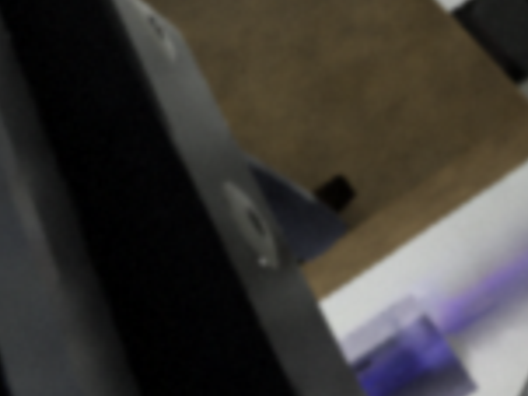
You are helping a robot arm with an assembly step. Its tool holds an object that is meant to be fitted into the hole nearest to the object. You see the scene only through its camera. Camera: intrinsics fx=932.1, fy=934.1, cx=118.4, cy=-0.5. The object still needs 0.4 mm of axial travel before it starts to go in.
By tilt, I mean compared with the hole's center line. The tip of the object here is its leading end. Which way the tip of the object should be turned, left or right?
It should be turned to the left.
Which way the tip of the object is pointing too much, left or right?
It points too much to the right.
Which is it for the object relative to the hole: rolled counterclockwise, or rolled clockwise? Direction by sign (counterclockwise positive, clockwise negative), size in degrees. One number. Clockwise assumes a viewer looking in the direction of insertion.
5
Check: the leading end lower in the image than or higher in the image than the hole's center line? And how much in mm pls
lower, 6 mm
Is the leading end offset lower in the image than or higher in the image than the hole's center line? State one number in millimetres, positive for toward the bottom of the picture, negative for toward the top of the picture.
6
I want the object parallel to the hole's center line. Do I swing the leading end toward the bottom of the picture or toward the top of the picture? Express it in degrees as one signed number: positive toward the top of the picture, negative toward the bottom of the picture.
-4
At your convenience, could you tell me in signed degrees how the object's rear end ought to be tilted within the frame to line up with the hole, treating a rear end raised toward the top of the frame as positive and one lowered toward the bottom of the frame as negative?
+4°
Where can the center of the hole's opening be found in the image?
x=322, y=204
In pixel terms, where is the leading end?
x=326, y=240
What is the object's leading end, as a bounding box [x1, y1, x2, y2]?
[301, 216, 350, 262]
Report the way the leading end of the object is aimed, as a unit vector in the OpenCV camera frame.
[0.48, 0.34, 0.81]
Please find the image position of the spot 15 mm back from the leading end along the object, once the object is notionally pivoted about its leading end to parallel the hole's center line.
x=303, y=218
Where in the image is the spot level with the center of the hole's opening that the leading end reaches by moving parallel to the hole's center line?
x=326, y=240
